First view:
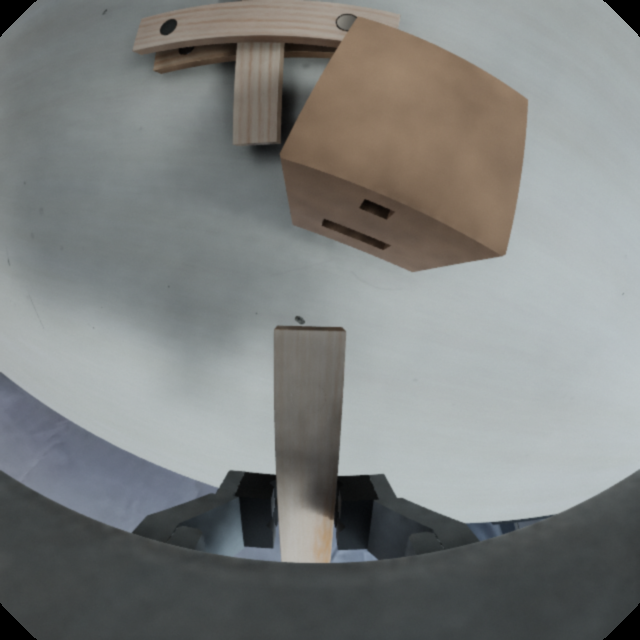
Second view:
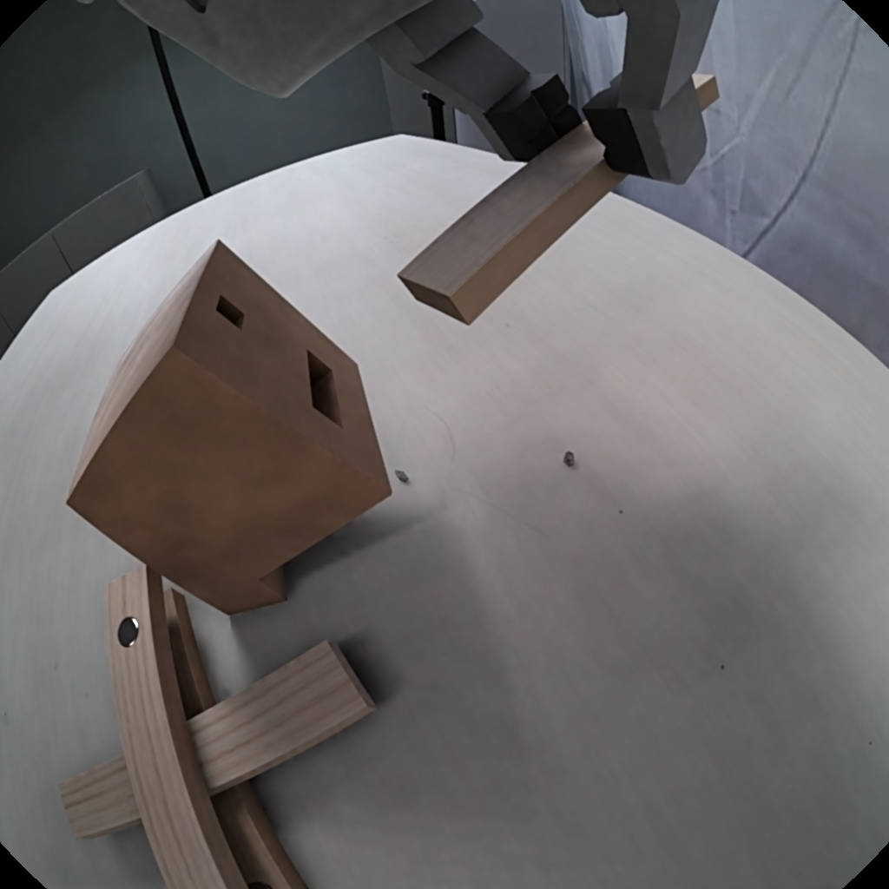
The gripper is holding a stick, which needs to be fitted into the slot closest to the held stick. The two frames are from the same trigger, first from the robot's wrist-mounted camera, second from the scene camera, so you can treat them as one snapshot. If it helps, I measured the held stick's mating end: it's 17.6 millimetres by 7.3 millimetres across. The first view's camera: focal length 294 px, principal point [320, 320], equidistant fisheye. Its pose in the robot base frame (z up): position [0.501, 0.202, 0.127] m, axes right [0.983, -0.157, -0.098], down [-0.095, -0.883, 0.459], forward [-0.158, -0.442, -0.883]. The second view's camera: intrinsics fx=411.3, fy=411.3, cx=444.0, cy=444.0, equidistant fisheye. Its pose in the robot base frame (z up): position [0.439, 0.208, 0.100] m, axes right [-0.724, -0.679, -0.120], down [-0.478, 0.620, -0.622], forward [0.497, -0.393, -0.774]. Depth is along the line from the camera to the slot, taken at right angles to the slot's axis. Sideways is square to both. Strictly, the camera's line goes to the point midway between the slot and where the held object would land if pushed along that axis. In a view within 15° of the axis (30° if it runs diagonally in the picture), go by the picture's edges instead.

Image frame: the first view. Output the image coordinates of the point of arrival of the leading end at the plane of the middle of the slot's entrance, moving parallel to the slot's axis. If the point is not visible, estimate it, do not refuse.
[347, 228]

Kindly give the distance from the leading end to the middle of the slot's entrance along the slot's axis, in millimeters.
27.0 mm

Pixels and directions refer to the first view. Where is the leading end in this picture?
[310, 327]

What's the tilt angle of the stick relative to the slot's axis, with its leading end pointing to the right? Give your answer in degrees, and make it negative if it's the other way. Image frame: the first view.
-18

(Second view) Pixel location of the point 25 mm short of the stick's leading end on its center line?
[522, 214]

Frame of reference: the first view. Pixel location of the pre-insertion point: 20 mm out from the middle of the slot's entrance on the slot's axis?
[328, 305]

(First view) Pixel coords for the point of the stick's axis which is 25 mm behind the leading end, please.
[307, 419]

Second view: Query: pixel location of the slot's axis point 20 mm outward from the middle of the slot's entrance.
[403, 325]

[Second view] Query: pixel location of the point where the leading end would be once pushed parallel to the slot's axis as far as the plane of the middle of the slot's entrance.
[314, 386]

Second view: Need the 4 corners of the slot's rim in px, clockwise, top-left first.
[306, 348], [332, 370], [343, 429], [312, 407]

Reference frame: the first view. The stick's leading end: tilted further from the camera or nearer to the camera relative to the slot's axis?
nearer

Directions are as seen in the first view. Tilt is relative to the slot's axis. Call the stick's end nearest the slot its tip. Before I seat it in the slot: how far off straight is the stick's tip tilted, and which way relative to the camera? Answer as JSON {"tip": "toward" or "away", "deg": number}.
{"tip": "toward", "deg": 3}

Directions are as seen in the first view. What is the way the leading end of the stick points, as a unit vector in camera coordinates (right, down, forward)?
[0.04, -0.99, -0.11]

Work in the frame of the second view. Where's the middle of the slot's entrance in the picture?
[323, 386]

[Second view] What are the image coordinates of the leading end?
[430, 298]

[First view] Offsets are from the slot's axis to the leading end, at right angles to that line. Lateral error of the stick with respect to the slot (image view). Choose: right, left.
Left

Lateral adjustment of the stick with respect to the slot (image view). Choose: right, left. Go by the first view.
Right

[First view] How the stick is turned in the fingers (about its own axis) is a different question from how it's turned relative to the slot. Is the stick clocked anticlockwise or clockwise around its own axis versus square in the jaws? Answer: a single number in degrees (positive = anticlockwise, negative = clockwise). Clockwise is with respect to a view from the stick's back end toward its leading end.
-1

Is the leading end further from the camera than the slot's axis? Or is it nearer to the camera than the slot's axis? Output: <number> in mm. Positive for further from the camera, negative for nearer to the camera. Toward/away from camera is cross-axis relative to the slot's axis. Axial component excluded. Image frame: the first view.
-3.2

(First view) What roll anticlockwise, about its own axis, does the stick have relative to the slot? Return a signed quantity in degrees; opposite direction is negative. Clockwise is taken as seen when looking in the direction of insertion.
0

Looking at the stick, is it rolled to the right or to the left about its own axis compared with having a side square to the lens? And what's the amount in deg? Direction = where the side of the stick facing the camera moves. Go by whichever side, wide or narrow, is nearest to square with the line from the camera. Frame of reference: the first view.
right, 1 degree

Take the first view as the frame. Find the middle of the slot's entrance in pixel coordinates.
[354, 234]

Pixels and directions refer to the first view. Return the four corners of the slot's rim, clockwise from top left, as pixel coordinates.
[322, 218], [391, 245], [383, 250], [321, 225]

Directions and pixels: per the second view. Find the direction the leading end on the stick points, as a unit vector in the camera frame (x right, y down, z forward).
[-0.69, 0.73, -0.01]
